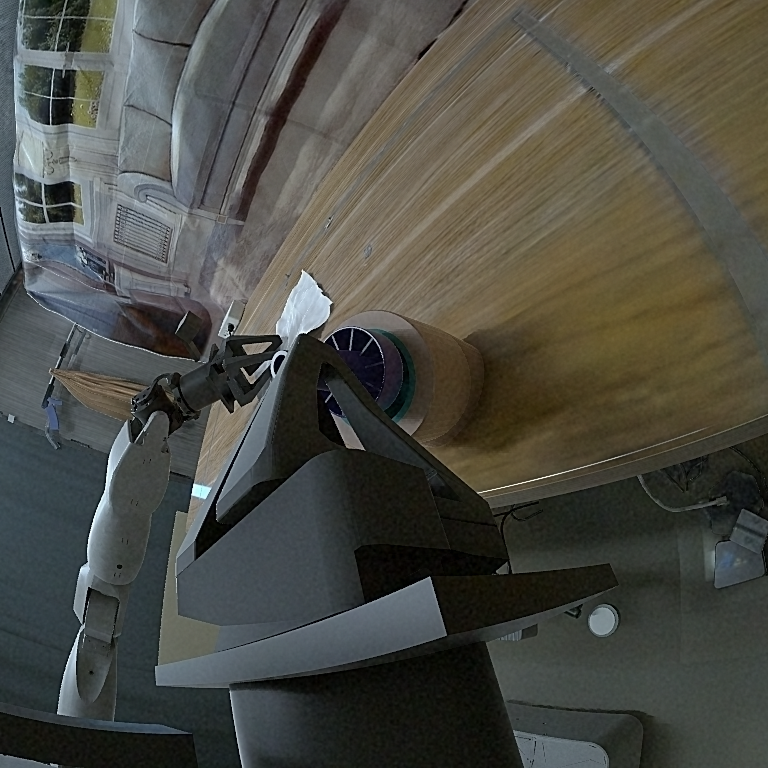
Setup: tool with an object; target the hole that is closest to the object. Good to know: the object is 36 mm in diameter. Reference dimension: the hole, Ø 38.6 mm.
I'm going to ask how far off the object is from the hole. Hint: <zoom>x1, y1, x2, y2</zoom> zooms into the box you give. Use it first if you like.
<zoom>300, 280, 470, 450</zoom>
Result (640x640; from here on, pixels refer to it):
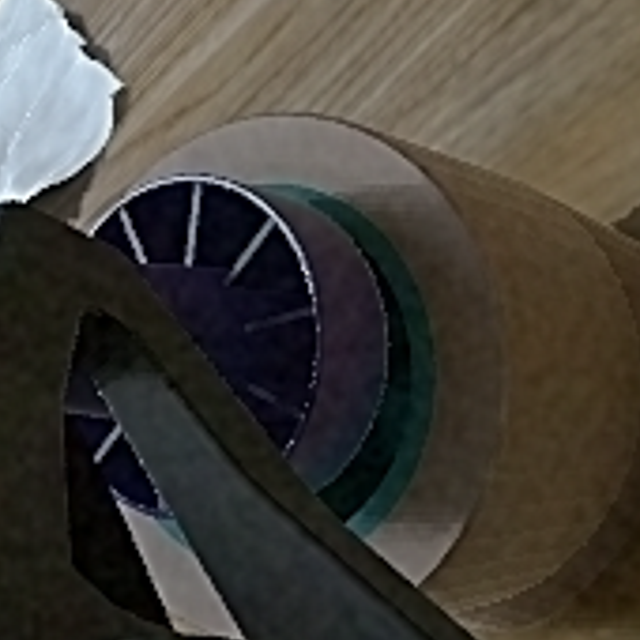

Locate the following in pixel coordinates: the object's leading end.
(261, 353)

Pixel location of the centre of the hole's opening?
(259, 379)

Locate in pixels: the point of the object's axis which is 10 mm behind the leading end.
(207, 349)

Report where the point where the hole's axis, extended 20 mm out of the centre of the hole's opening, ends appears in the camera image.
(149, 373)

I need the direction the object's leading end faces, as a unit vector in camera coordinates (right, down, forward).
[0.54, 0.03, 0.84]

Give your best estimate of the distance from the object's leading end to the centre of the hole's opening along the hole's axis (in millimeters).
0.7 mm

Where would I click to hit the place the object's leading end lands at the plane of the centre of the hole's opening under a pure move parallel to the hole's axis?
(264, 354)

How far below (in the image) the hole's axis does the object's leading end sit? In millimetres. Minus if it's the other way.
-2.8

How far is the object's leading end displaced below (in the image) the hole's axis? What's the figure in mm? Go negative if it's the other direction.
-2.8

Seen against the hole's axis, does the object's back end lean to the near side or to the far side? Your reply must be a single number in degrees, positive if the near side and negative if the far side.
-1
